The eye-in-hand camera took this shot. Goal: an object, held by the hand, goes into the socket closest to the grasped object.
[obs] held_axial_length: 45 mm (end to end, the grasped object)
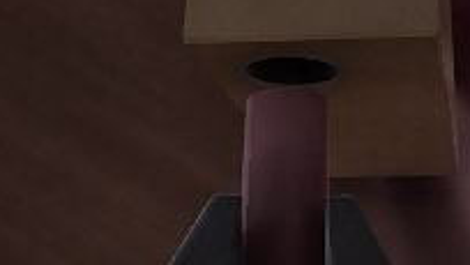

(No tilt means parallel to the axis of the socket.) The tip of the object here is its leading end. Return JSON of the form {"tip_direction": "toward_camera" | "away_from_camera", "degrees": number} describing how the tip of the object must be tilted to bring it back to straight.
{"tip_direction": "toward_camera", "degrees": 5.9}

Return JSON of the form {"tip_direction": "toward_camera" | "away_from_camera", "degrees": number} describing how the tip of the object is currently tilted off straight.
{"tip_direction": "away_from_camera", "degrees": 5.9}

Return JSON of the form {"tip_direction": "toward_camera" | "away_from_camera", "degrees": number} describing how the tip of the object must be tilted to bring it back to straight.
{"tip_direction": "toward_camera", "degrees": 5.9}

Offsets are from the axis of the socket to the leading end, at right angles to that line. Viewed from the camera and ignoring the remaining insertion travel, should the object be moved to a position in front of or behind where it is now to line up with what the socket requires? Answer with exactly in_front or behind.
behind

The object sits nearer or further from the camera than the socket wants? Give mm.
Nearer, 1.6 mm.

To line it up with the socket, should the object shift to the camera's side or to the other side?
the other side
